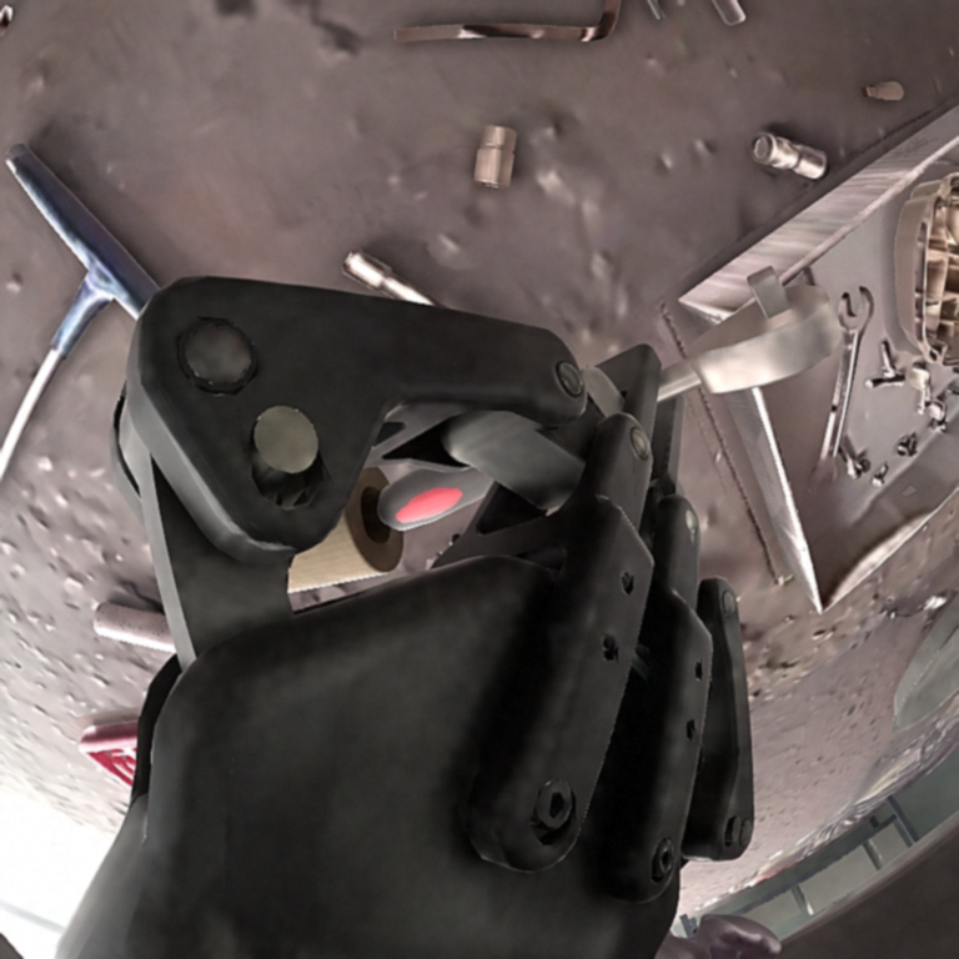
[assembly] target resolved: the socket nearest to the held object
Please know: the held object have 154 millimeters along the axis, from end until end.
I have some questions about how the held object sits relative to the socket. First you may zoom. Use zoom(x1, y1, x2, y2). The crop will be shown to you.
zoom(310, 390, 520, 600)
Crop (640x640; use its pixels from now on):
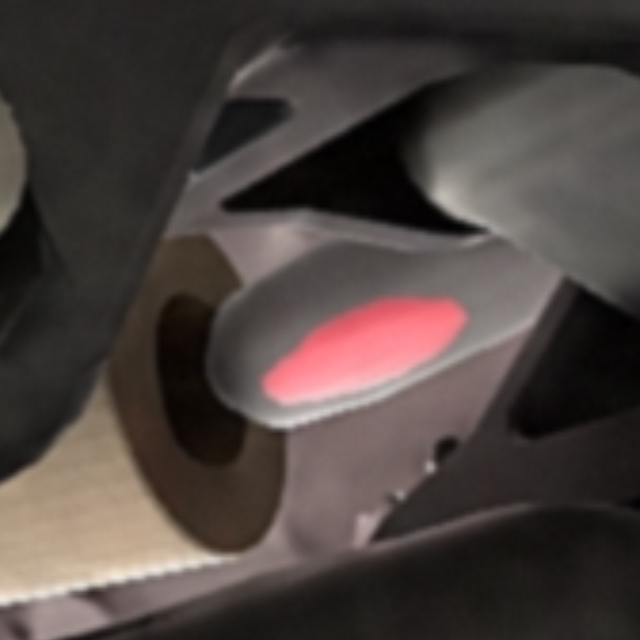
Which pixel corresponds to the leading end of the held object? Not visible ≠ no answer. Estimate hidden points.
(238, 371)
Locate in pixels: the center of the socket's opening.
(202, 380)
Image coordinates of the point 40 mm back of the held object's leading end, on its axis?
(455, 271)
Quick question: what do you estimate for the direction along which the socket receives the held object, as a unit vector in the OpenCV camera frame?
[-0.93, 0.25, 0.26]
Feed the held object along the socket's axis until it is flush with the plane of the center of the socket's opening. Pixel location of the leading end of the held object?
(203, 380)
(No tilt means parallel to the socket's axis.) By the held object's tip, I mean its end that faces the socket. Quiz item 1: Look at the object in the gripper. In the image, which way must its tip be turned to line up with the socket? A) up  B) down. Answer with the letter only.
A
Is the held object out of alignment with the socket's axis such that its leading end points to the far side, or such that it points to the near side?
Far side
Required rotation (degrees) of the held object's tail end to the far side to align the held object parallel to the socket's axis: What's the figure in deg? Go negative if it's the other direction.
27
